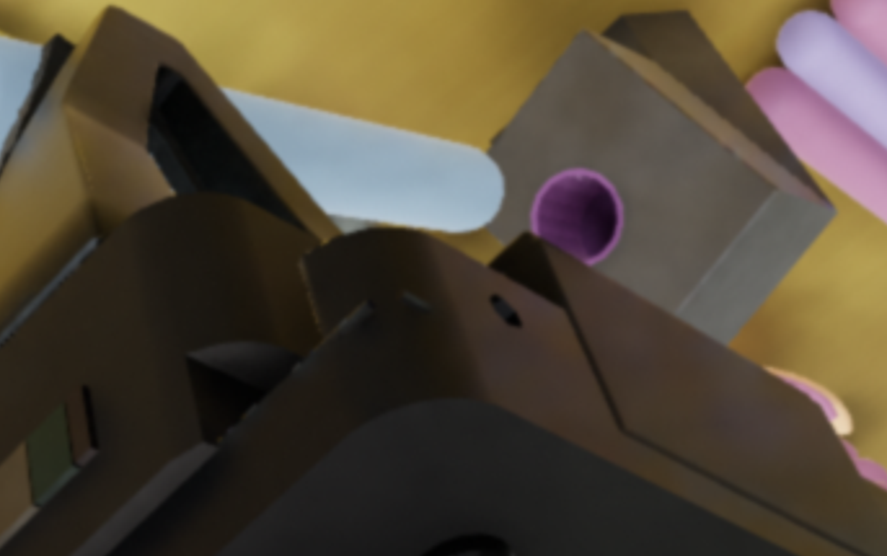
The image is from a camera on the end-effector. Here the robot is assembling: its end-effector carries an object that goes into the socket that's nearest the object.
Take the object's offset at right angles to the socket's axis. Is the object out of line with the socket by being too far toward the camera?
No

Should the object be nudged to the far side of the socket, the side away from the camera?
No

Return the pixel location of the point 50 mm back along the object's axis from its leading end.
[270, 152]

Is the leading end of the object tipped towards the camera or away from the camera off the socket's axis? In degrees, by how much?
Towards, 3.5°

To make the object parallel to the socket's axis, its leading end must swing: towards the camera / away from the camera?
Away

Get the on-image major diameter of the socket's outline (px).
88 px

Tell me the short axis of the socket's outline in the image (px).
80 px

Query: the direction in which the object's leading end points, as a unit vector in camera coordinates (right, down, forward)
[0.56, 0.14, 0.82]

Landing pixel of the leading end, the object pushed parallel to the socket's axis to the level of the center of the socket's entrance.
[563, 213]

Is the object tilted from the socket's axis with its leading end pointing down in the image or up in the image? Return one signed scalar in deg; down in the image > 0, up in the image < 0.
-1.7

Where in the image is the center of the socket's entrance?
[576, 217]

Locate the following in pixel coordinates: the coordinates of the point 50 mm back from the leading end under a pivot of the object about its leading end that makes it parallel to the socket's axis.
[292, 145]
